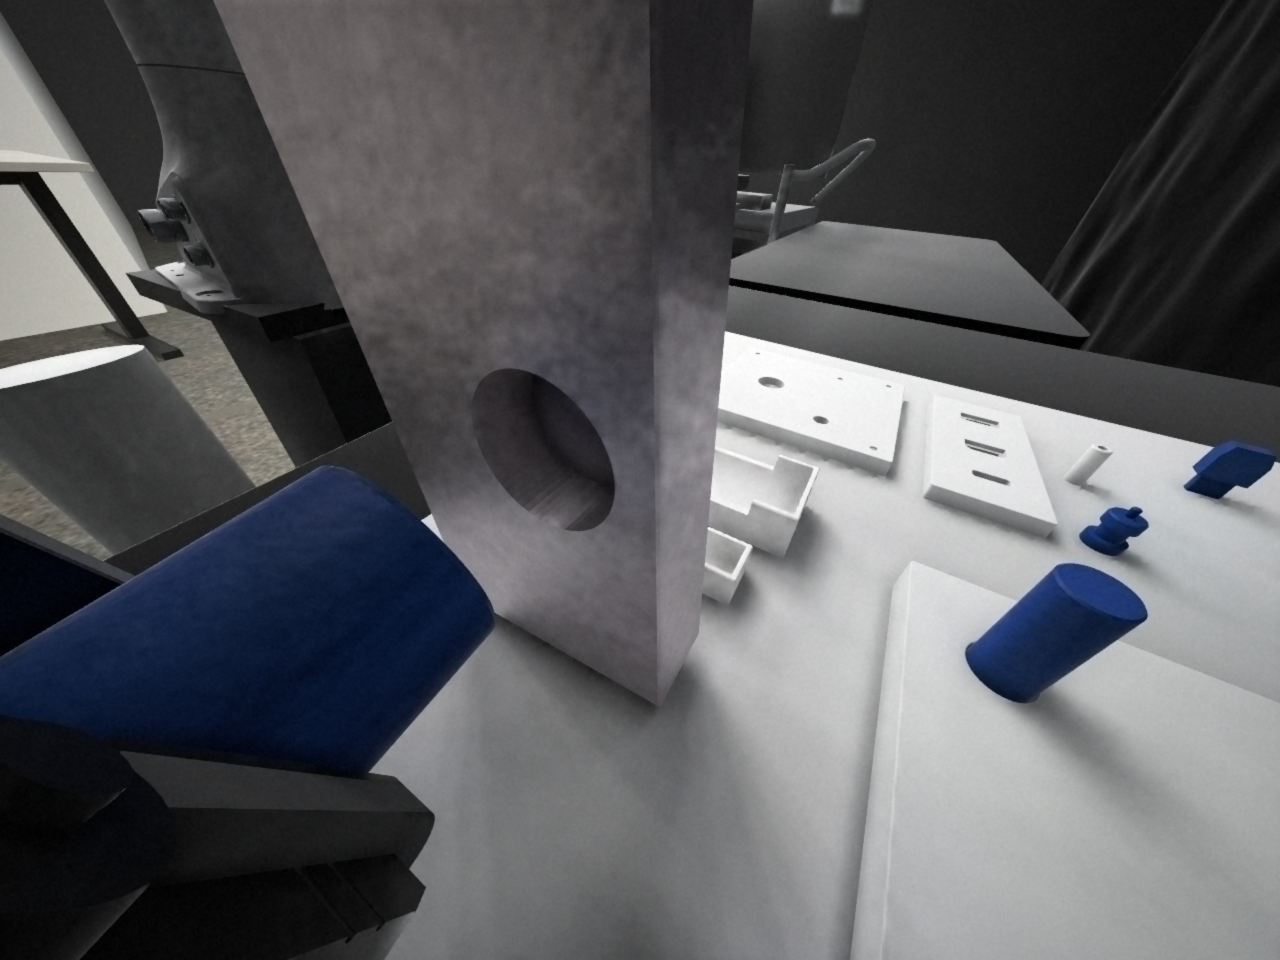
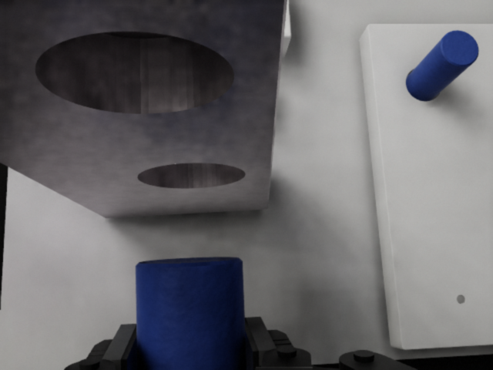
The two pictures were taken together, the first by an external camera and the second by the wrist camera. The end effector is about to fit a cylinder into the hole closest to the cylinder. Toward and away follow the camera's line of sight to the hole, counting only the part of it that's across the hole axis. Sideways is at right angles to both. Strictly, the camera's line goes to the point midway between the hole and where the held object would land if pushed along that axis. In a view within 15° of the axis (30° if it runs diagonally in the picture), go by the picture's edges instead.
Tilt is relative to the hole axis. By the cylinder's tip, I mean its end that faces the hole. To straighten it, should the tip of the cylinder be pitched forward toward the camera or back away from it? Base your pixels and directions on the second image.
The tip should be pitched back away from the camera.
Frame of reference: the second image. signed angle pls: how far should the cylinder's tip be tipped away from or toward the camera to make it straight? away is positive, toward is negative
+7°
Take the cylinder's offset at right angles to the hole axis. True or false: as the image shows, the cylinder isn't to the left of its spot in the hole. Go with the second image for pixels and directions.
False
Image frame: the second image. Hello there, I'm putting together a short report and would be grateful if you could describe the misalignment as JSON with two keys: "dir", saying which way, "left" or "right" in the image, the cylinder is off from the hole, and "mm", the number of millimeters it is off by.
{"dir": "left", "mm": 2}
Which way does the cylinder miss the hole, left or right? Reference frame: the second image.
left
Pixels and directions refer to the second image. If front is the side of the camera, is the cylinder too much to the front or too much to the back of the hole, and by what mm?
Too much to the back, 3 mm.
